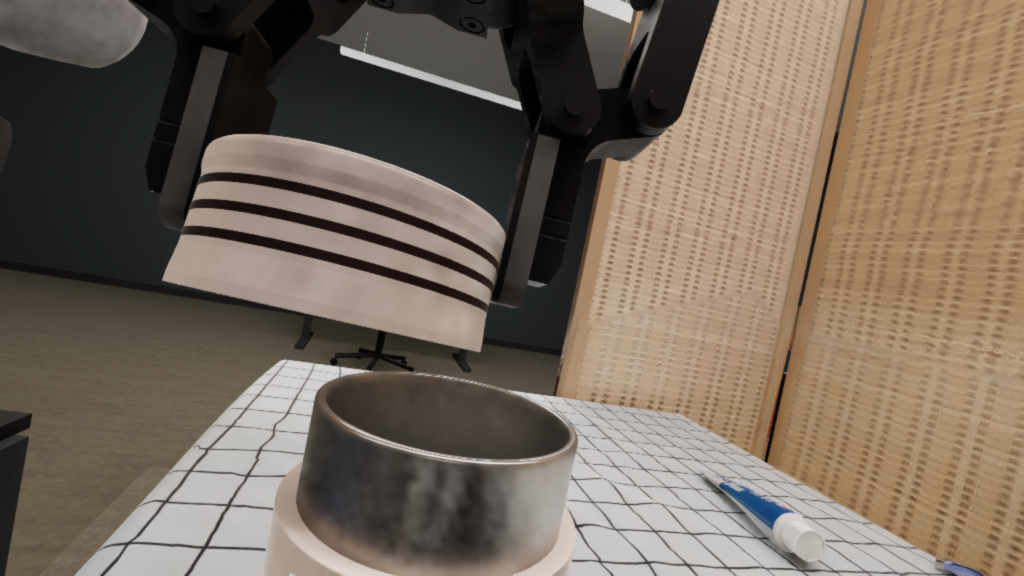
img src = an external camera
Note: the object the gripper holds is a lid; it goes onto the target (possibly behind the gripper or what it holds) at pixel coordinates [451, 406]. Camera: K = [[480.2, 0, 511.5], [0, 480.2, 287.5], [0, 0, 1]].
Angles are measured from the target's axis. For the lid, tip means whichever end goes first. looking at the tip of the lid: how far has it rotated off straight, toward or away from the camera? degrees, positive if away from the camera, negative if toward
-9°

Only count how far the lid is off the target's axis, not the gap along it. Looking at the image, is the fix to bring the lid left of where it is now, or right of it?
The fix is to bring it right.

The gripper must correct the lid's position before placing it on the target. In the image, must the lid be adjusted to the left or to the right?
To the right

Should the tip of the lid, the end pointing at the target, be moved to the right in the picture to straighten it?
Yes

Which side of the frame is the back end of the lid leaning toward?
Right

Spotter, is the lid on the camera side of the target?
No

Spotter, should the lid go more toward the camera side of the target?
Yes

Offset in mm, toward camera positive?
-6 mm
